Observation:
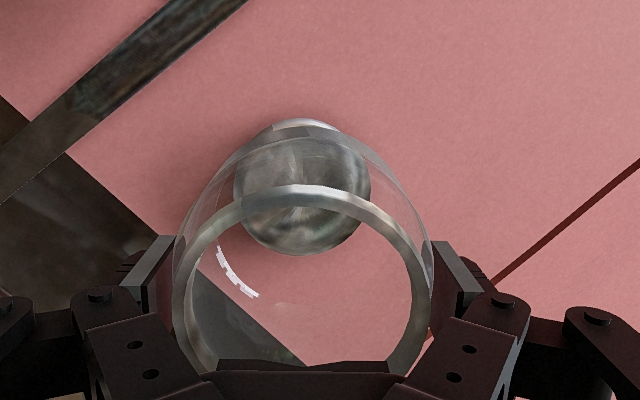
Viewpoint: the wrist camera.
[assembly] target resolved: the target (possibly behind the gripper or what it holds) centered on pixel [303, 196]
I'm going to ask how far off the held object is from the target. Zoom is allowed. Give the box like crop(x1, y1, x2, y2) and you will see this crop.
crop(80, 40, 410, 370)
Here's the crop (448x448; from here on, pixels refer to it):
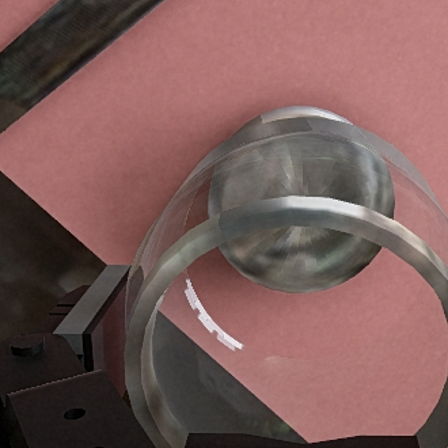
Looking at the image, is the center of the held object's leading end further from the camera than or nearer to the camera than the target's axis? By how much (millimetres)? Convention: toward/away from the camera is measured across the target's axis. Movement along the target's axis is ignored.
8 mm nearer
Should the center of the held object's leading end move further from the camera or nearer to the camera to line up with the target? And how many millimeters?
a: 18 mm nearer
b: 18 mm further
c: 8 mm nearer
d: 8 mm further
d
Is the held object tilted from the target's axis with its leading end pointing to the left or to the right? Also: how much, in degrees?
6 degrees right
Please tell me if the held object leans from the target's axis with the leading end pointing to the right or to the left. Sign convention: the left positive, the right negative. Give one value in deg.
-6
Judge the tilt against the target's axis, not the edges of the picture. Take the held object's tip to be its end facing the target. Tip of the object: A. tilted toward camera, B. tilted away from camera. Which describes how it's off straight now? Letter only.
B
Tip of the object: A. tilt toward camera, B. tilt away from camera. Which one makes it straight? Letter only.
A
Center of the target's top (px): (303, 212)
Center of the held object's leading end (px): (306, 251)
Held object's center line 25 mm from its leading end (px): (305, 289)
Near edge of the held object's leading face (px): (274, 127)
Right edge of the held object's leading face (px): (433, 223)
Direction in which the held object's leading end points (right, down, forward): [-0.01, -0.32, 0.95]
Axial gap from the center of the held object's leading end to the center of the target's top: 57 mm
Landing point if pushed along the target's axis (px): (292, 193)
